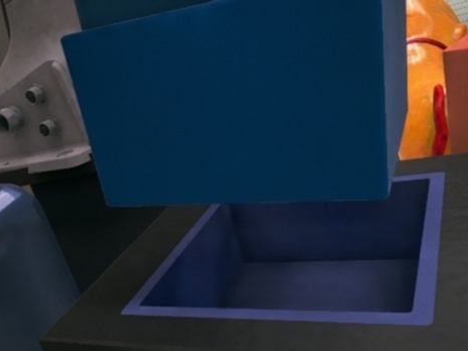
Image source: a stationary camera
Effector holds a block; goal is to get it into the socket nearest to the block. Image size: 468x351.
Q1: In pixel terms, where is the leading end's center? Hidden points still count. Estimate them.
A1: (268, 155)
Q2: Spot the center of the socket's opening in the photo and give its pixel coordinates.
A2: (291, 238)
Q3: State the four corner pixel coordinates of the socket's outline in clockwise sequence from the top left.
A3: (225, 198), (430, 178), (412, 313), (137, 306)
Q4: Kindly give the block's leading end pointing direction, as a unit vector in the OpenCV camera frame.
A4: [0.21, 0.89, 0.41]
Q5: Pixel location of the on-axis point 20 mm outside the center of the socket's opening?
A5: (276, 170)
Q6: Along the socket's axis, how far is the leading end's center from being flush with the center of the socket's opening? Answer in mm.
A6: 25 mm
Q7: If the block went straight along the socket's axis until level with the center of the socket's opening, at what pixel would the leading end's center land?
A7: (287, 239)
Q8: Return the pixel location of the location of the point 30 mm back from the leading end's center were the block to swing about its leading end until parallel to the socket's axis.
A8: (239, 33)
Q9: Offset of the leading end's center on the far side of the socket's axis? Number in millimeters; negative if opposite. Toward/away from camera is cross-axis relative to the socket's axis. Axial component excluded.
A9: 0
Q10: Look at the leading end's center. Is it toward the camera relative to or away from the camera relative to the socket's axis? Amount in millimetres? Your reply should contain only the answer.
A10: 0 mm
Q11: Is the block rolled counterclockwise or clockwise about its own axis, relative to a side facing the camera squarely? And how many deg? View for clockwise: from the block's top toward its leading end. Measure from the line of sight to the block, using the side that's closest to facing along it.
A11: clockwise, 17.8 degrees
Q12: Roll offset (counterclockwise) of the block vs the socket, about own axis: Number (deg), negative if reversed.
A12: 1.6
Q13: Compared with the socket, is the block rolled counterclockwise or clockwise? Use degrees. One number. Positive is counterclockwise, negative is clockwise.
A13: 1.6
